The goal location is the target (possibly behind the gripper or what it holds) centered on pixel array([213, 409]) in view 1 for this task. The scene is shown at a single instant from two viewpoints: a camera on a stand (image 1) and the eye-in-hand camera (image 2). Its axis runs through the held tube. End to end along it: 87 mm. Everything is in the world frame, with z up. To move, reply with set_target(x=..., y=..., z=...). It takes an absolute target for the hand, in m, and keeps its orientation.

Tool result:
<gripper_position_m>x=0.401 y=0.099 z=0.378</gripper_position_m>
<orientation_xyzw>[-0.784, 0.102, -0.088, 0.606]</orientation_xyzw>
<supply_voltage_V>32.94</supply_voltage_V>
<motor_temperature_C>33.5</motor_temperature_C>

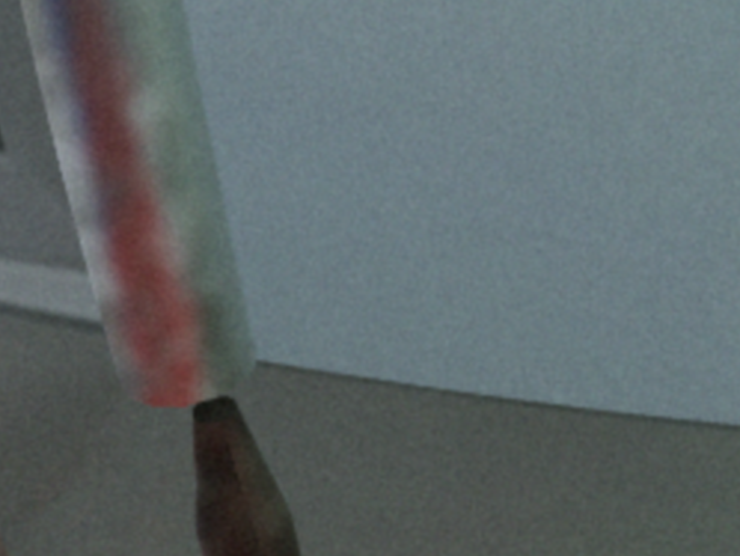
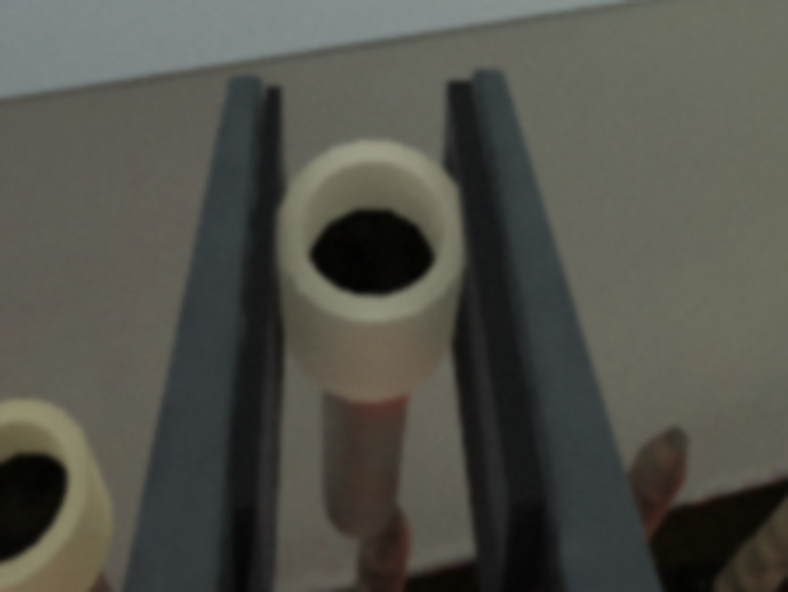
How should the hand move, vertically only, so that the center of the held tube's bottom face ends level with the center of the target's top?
set_target(x=0.401, y=0.099, z=0.376)
